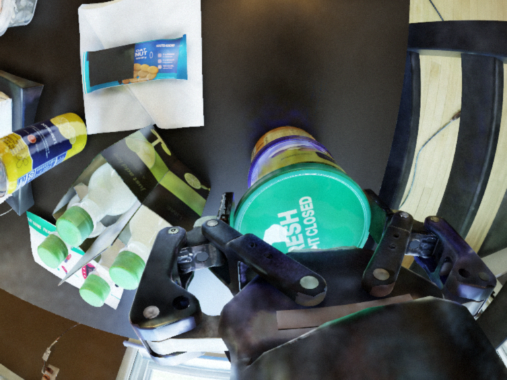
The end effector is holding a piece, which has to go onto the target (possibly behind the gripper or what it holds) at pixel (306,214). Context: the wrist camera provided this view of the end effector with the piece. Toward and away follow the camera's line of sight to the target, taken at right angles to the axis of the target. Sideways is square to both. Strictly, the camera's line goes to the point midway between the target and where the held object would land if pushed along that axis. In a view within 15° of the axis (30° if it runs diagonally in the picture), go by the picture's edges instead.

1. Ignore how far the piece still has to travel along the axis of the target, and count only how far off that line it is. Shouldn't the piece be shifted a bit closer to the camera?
No
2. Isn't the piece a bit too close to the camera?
Yes
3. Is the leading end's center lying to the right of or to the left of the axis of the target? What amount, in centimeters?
Left, 0.53 cm
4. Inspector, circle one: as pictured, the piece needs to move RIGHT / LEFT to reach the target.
Right
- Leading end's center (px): (302, 229)
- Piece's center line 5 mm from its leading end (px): (304, 233)
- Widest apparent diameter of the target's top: 111 px
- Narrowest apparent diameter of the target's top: 94 px
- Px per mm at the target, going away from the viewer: 1.1
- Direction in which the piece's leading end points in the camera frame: [0.00, -0.43, 0.90]
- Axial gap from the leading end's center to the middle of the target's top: 2.71 cm
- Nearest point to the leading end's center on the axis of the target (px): (313, 236)
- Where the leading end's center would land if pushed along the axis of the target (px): (296, 208)
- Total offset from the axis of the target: 0.95 cm
